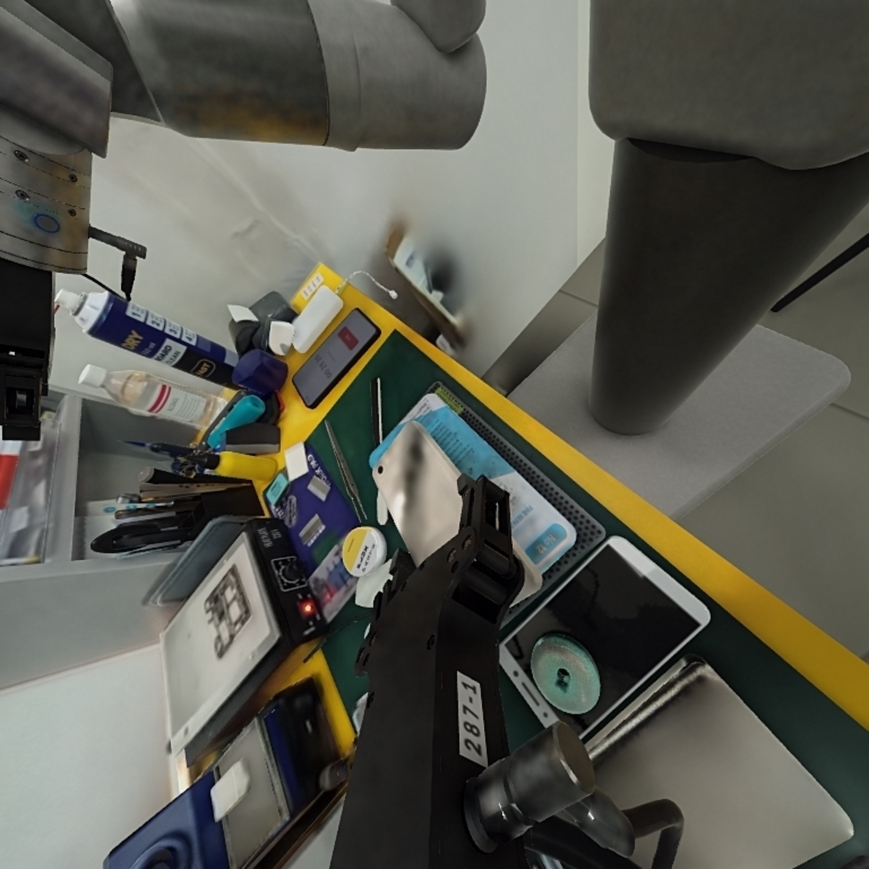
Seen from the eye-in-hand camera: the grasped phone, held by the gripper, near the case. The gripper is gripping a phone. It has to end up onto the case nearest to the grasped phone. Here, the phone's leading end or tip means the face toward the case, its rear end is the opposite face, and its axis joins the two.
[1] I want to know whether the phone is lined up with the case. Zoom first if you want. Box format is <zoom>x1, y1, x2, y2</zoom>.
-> <zoom>290, 240, 820, 770</zoom>
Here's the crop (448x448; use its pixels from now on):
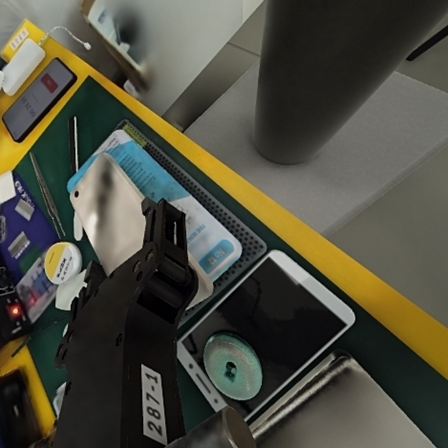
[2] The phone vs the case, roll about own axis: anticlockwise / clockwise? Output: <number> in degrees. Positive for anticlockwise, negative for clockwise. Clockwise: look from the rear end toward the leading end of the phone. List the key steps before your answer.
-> Across its leading end, its midline runs from [90, 174] to [182, 319]
Matched to the case, that would run from [90, 174] to [183, 319]
So it's rolled about 0°
So: 0
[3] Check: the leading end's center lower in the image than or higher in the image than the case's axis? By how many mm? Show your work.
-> Leading end at [125, 229], case at [136, 211]
Gap along the axis ≈ 42.2 mm
Pushed straight on, it lands at [143, 230]
Its miss has a component of 18.0 px toward the bottom of the picture
Scale that way ≈ 1.0 px/mm
Offset = 18.0 / 1.0 = 18.0 mm
So: Lower, 18.0 mm
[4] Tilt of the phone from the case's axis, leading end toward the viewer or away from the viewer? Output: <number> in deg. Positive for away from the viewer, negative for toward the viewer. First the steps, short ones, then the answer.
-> If it were straight, the phone would be seen about 26° from end-on
It's seen about 39° from end-on
Its rear end leans 39 - 26 = 13° away from the viewer, so its leading end points toward the viewer
So: -13
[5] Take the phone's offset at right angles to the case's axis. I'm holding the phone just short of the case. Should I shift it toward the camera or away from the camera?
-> I should shift it away from the camera.
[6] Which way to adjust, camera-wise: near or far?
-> Far.
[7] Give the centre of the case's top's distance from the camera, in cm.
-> 24.9 cm
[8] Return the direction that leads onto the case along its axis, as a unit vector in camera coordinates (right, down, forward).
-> [0.44, 0.27, 0.86]
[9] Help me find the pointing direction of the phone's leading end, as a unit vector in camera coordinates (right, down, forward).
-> [0.64, 0.25, 0.72]
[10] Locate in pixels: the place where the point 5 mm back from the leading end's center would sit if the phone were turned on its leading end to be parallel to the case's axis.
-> [123, 229]
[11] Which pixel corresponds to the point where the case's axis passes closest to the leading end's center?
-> [117, 206]
